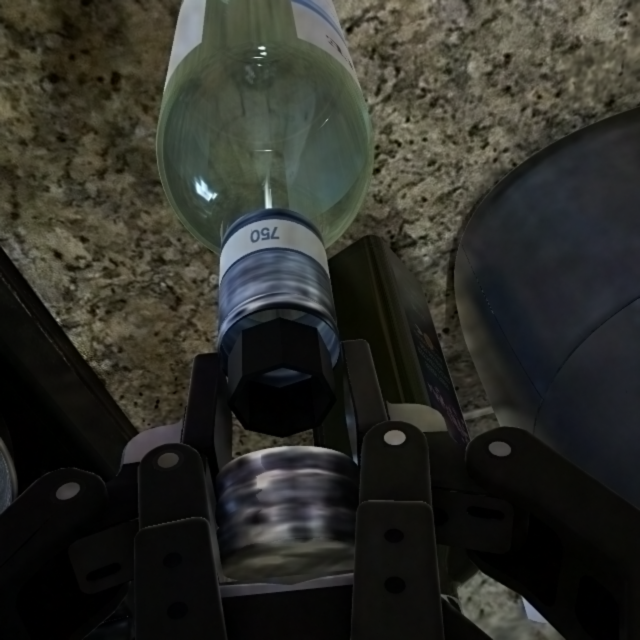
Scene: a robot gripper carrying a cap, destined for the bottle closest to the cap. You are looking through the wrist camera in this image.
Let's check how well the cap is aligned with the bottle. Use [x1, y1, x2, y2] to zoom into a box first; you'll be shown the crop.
[160, 310, 440, 590]
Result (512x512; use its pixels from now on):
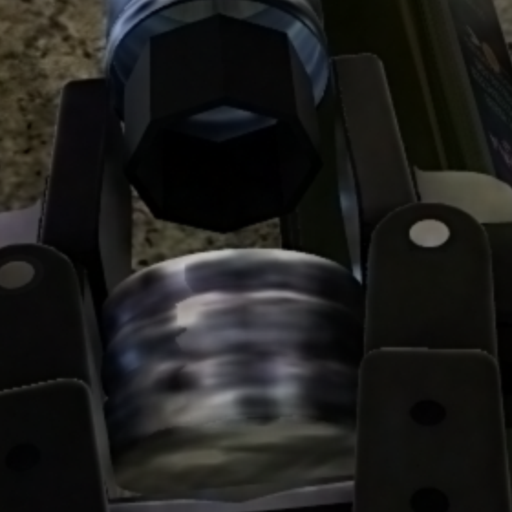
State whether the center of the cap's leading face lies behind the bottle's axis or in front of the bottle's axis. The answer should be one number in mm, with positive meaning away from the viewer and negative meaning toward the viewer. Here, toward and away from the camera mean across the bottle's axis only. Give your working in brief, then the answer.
Leading end at [233, 301], bottle at [224, 168]
Gap along the axis ≈ 18.1 mm
Pushed straight on, it lands at [226, 182]
Its miss has a component of 14.0 px away from the viewer
Scale that way ≈ 5.57 px/mm
Offset = 14.0 / 5.57 = 2.5 mm
Final answer: +2.5
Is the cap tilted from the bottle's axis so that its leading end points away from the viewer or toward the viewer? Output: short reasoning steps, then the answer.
If it were straight, the cap would be seen about 53° from end-on
It's seen about 68° from end-on
Its back end leans 68 - 53 = 15° away from the viewer, so its leading end points toward the viewer
Final answer: toward
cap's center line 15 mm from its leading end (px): [242, 436]
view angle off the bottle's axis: 47°
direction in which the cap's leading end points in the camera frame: [-0.08, -0.82, 0.56]
